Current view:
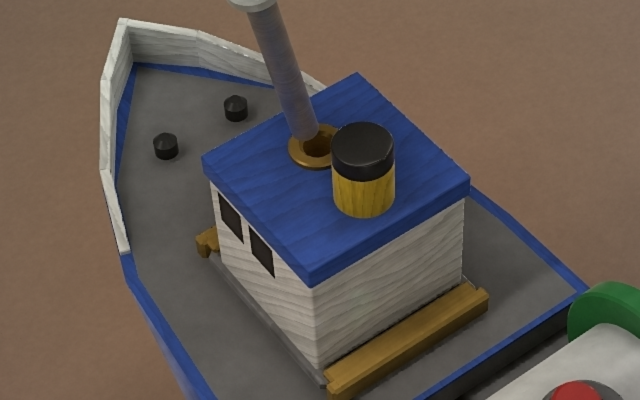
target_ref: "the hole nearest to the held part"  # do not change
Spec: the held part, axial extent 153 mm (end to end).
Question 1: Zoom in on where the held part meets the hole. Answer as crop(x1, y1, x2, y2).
crop(250, 50, 370, 170)
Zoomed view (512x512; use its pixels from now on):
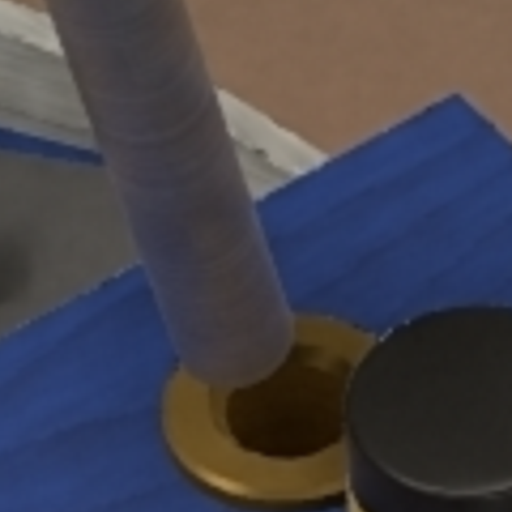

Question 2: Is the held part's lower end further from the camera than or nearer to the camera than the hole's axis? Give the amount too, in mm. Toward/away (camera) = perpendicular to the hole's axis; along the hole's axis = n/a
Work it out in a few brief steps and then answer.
Lower end at (238, 348), hole at (288, 400)
Gap along the axis ≈ 3.4 mm
Pushed straight in, it lands at (241, 384)
Its miss has a component of 19.7 px further from the camera
Scale that way ≈ 10.98 px/mm
Offset = 19.7 / 10.98 = 1.8 mm
=> Further, 1.8 mm

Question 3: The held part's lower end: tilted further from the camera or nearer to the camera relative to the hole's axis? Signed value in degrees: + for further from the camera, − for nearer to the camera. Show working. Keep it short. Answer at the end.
If it were straight, the held part would be seen about 44° from end-on
It's seen about 31° from end-on
Its top leans 44 - 31 = 13° nearer to the camera, so its lower end points further from the camera
=> 13
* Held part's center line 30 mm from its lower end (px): (156, 116)
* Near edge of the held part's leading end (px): (244, 397)
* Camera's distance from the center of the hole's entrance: 42.5 cm
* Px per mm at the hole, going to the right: 15.1
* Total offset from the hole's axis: 3.5 mm
